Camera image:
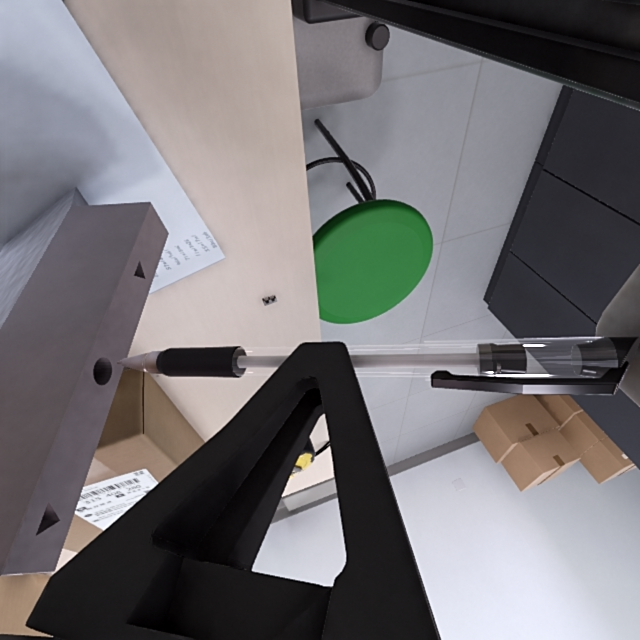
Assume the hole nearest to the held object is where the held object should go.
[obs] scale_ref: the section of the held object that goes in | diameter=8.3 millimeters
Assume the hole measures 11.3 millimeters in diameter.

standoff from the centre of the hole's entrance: 10.9 mm
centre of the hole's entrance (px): [103, 371]
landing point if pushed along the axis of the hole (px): [90, 363]

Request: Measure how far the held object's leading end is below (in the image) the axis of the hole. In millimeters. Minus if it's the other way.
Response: -3.3
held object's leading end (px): [117, 362]

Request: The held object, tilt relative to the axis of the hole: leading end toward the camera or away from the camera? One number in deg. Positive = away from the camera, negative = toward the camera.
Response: 13.7
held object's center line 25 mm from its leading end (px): [171, 362]
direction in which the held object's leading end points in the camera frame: [-0.95, 0.04, 0.31]
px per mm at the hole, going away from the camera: 1.7

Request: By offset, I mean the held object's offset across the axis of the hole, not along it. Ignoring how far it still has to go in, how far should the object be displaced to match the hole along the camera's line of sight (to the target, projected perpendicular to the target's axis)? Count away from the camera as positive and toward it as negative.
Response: +7.1 mm
